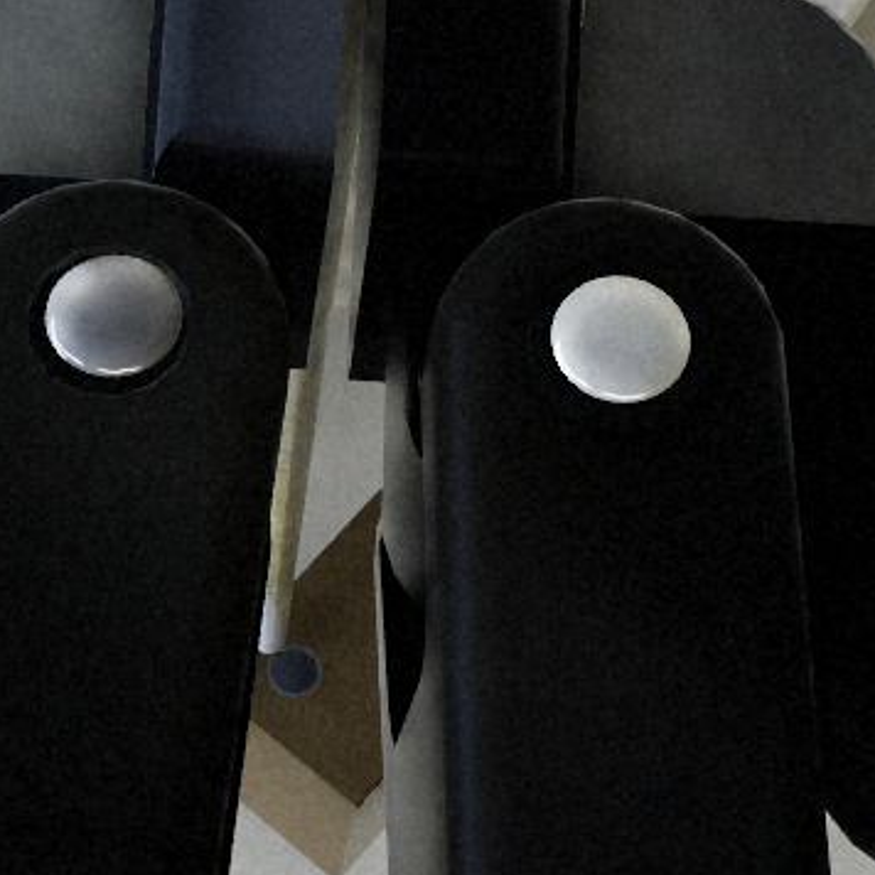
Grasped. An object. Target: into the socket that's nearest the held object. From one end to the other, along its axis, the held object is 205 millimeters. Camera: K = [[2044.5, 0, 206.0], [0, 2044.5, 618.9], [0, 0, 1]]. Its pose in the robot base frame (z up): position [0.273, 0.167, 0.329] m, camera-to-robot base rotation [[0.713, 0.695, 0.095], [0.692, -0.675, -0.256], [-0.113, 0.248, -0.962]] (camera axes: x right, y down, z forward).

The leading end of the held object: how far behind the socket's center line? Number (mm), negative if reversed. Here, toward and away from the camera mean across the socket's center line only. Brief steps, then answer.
Leading end at (269, 638), socket at (294, 670)
Gap along the axis ≈ 2.2 mm
Pushed straight in, it lands at (268, 644)
Its miss has a component of 23.9 px away from the viewer
Scale that way ≈ 6.99 px/mm
Offset = 23.9 / 6.99 = 3.4 mm
So: 3.4

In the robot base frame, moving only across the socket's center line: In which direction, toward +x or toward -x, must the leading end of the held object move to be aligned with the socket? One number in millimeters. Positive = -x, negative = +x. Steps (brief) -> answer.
Move to the right ≈ 3.8 mm, along [0.78, 0.62, -0.05]
Move away from the viewer ≈ -3.4 mm, along [-0.52, 0.61, -0.60]
x: 3.8 × 0.78 + -3.4 × -0.52 = 4.7 mm
So: -4.7

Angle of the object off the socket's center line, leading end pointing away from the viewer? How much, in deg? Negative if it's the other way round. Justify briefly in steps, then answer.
If it were straight, the object would be seen about 21° from end-on
It's seen about 15° from end-on
Its rear end leans 21 - 15 = 6° toward the viewer, so its leading end points away from the viewer
So: 6

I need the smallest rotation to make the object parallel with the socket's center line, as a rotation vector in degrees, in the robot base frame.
[-5, -4, 0]

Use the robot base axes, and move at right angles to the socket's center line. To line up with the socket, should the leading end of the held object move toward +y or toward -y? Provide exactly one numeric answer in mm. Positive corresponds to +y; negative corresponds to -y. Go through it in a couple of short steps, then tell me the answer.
Move to the right ≈ 3.8 mm, along [0.78, 0.62, -0.05]
Move away from the viewer ≈ -3.4 mm, along [-0.52, 0.61, -0.60]
y: 3.8 × 0.62 + -3.4 × 0.61 = 0.3 mm
So: 0.3

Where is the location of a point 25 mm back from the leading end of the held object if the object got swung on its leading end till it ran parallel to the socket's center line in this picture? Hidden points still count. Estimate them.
(276, 563)

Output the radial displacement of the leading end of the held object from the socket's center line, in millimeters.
5.1 mm
